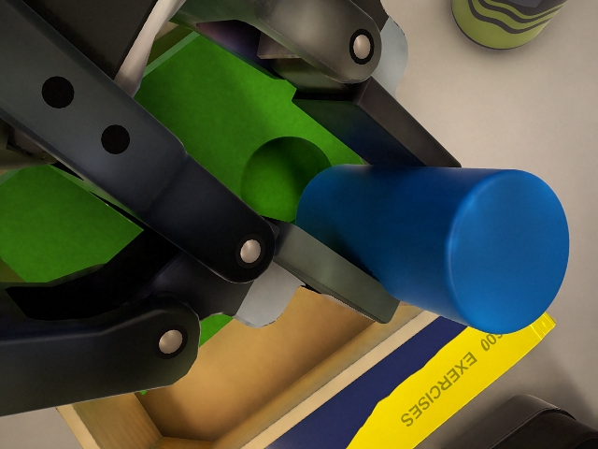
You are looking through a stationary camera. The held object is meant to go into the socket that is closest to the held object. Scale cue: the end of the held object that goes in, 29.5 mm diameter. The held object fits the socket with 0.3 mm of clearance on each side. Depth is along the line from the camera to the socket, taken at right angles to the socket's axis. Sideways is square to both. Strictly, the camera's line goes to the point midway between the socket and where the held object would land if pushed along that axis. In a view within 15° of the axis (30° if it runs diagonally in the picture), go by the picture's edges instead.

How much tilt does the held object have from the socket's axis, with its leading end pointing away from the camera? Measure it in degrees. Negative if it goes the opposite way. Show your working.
Leading end at [343, 219]
50 mm back along its center line: [476, 246]
If it were straight, that would be at [454, 277]
The difference has a component of 7.2 px farther from the camera
At about 4.24 px/mm, that's 7.2 / 4.24 = 1.7 mm
Its tail end leans asin(1.7 / 50) = 2° that way, so its leading end points closer to the camera
=> -2
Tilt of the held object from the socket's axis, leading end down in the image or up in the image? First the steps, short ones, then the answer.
Leading end at [343, 219]
50 mm back along its center line: [476, 246]
If it were straight, that would be at [454, 277]
The difference has a component of 37.8 px up in the image
At about 5.33 px/mm, that's 37.8 / 5.33 = 7.1 mm
Its tail end leans asin(7.1 / 50) = 8° that way, so its leading end points down in the image
=> Down
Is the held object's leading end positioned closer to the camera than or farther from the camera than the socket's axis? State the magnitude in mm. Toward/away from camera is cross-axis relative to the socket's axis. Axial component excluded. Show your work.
Leading end at [343, 219], socket at [288, 186]
Gap along the axis ≈ 25.9 mm
Pushed straight in, it lands at [308, 201]
Its miss has a component of 23.9 px farther from the camera
Scale that way ≈ 3.05 px/mm
Offset = 23.9 / 3.05 = 7.8 mm
=> 7.8 mm farther
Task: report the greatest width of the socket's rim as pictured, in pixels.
100
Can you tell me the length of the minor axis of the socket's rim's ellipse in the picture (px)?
93
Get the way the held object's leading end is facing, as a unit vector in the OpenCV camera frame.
[-0.44, -0.11, 0.89]
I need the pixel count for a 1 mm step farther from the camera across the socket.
3.1
